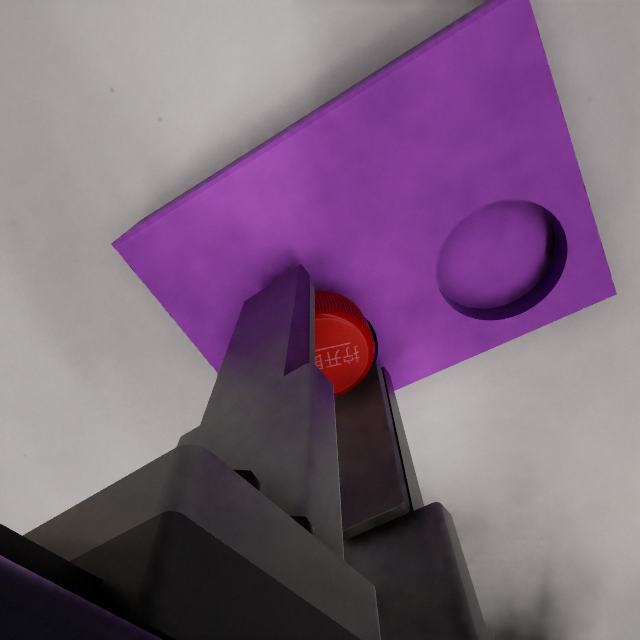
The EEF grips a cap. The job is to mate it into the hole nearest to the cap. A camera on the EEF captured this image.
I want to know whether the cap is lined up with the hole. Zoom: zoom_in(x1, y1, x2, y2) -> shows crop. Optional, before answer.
zoom_in(210, 150, 460, 400)
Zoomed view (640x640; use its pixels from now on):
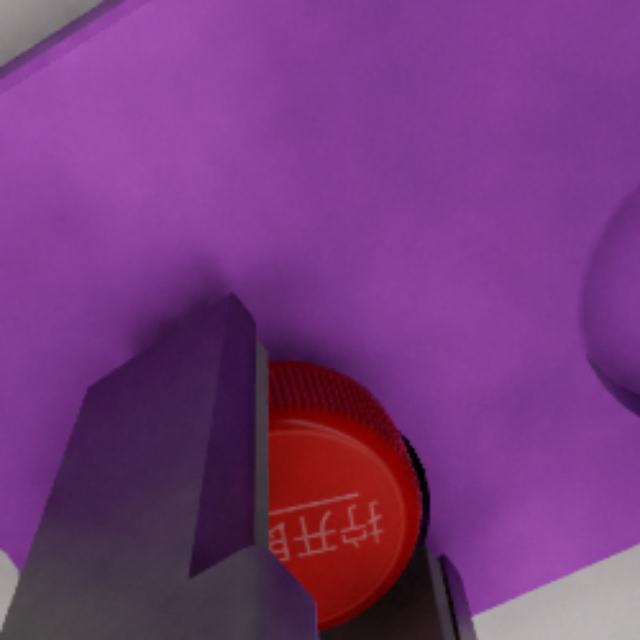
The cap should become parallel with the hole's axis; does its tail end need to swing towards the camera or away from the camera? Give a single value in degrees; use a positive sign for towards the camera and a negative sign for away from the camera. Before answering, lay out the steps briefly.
If it were straight, the cap would be seen about 31° from end-on
It's seen about 30° from end-on
Its tail end leans 31 - 30 = 1° towards the camera, so its leading end points away from the camera
=> -1
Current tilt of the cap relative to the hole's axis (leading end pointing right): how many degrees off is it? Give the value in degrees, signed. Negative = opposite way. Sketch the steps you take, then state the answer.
Leading end at [276, 476]
10 mm back along its center line: [286, 521]
If it were straight, that would be at [274, 523]
The difference has a component of 12.1 px right
At about 9.26 px/mm, that's 12.1 / 9.26 = 1.3 mm
Its tail end leans asin(1.3 / 10) = 7° that way, so its leading end points left
=> -7
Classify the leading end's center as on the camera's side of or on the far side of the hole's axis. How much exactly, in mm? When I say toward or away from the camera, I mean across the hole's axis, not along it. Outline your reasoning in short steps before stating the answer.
Leading end at [276, 476], hole at [282, 513]
Gap along the axis ≈ 2.1 mm
Pushed straight in, it lands at [276, 467]
Its miss has a component of 46.5 px towards the camera
Scale that way ≈ 7.22 px/mm
Offset = 46.5 / 7.22 = 6.4 mm
=> Camera's side, 6.4 mm
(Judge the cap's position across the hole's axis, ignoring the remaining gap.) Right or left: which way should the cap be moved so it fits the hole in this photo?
right
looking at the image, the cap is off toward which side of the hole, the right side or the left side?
the left side
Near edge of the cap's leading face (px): [278, 357]
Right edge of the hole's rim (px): [430, 518]
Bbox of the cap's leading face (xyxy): [147, 358, 402, 583]
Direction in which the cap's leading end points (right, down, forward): [-0.12, -0.46, 0.88]
